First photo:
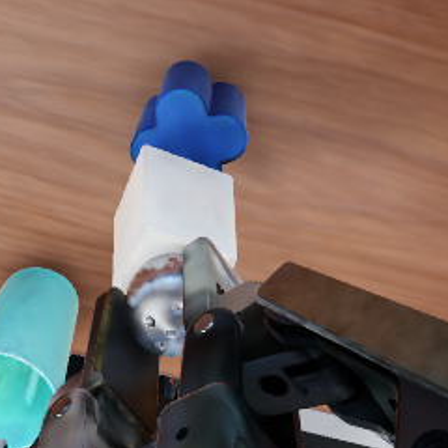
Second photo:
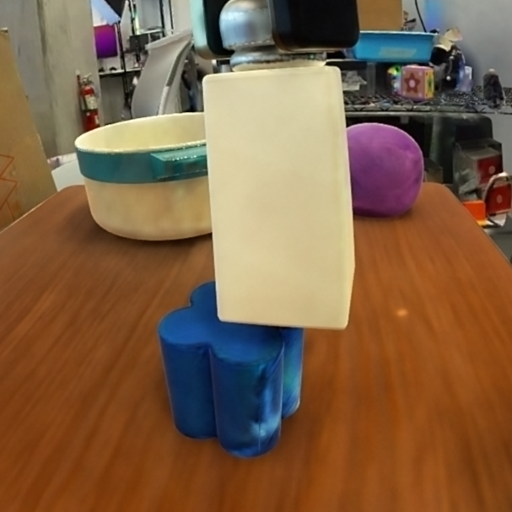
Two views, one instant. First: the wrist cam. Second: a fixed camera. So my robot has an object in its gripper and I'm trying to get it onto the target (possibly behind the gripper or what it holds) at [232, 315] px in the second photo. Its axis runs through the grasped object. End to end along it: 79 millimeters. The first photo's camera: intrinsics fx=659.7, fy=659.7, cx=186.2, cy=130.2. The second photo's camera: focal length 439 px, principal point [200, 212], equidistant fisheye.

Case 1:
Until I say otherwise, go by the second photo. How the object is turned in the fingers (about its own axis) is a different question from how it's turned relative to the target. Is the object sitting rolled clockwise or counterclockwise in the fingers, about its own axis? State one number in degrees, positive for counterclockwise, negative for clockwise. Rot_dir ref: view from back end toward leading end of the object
34
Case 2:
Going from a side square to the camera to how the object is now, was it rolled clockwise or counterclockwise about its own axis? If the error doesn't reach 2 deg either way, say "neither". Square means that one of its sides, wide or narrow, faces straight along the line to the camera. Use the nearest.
clockwise
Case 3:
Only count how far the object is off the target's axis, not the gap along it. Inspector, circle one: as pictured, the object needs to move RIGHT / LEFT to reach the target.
Left
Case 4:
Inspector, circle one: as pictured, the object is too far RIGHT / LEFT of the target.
Right
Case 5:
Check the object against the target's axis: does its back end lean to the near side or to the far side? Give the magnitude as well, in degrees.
far side, 4 deg
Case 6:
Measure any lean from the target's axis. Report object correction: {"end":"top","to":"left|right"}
{"end":"top","to":"right"}
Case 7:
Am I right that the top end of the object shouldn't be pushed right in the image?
No
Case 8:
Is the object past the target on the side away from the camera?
No
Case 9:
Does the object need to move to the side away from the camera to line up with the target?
Yes
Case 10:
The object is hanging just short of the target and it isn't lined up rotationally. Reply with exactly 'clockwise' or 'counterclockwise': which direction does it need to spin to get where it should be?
clockwise
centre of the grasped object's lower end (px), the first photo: [173, 196]
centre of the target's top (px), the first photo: [188, 145]
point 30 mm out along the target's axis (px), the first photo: [183, 180]
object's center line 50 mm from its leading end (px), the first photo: [172, 269]
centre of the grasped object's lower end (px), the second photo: [293, 293]
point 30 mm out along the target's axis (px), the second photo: [226, 219]
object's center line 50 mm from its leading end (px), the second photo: [282, 104]
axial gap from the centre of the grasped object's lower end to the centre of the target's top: 8.8 mm
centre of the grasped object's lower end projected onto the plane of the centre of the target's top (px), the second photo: [292, 320]
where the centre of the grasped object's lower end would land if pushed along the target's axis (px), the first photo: [174, 186]
